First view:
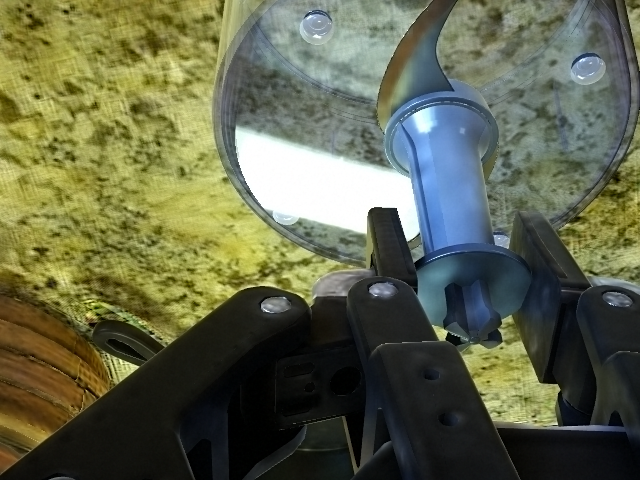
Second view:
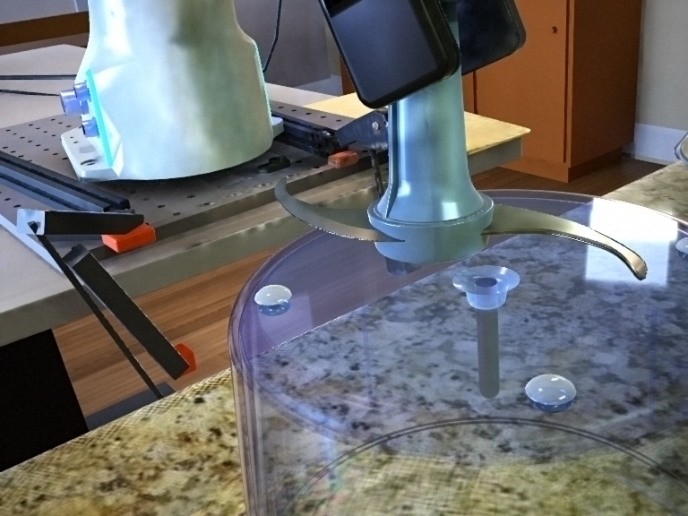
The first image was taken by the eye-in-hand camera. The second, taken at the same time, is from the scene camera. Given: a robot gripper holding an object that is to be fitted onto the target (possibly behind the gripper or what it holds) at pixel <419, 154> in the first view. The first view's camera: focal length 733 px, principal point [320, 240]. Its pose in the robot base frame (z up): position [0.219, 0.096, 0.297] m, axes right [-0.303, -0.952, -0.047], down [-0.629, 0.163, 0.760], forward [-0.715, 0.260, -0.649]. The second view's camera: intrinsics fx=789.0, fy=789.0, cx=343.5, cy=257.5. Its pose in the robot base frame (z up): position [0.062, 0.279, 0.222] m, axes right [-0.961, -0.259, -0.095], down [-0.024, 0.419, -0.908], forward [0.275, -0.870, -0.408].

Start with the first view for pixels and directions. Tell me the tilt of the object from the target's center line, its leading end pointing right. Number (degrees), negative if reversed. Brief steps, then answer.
Leading end at [436, 118]
50 mm back along its center line: [461, 267]
If it were straight, that would be at [450, 269]
The difference has a component of 11.6 px right
At about 4.71 px/mm, that's 11.6 / 4.71 = 2.5 mm
Its tail end leans asin(2.5 / 50) = 3° that way, so its leading end points left
Final answer: -3
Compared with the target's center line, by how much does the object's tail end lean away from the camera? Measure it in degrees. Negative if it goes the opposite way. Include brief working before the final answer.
If it were straight, the object would be seen about 40° from end-on
It's seen about 40° from end-on
Its tail end leans 40 - 40 = 0°
Final answer: 0
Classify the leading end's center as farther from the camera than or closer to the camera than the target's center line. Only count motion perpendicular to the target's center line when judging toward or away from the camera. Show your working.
The first view: leading end at [436, 118], target at [419, 154]
The second view: leading end at [431, 243], target at [489, 270]
Let g be the gap along the axis, d the offset away from the first view's camera, and s the offset to the right in the first view
s ≈ 5.3 mm
In the first view it looks -8.9 mm out along the axis: 0.68 g + 0.73 d - 0.01 s = -8.9
In the second view it looks 6.5 mm out along the axis: 0.9 g - 0.11 d + 0.42 s = 6.5
Solving: g = 2.9 mm, d = -14.9 mm
Final answer: closer
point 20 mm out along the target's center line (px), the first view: [422, 206]
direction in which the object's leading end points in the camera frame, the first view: [0.00, -0.75, 0.66]
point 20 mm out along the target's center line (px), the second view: [487, 185]
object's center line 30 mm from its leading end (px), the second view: [426, 116]
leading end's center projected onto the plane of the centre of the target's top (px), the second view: [432, 255]
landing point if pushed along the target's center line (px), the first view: [436, 111]
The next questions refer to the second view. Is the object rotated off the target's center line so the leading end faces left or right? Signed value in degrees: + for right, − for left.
0
